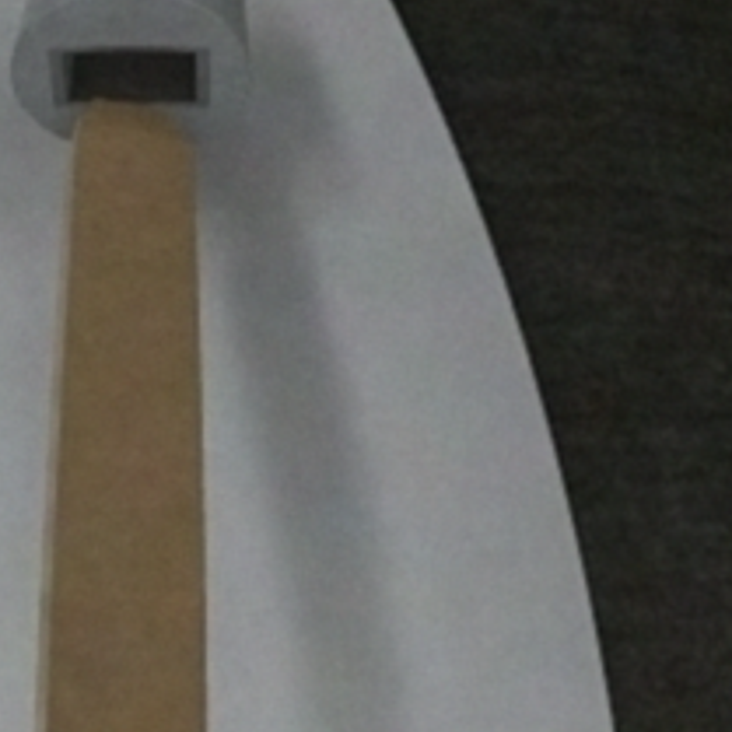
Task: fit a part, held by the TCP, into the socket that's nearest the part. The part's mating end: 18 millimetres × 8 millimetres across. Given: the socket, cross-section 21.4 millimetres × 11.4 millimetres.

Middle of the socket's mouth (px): (130, 76)
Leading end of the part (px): (130, 108)
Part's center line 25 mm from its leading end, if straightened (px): (124, 185)
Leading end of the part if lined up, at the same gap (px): (129, 91)
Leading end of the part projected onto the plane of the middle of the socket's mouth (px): (131, 93)

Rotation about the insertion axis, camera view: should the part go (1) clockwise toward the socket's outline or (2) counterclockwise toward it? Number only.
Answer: 2

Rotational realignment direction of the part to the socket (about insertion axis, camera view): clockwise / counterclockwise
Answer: counterclockwise

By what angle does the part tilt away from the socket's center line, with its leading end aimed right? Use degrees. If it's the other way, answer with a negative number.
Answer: -1

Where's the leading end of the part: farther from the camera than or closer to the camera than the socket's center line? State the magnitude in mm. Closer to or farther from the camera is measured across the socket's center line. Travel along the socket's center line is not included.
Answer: 3.9 mm farther
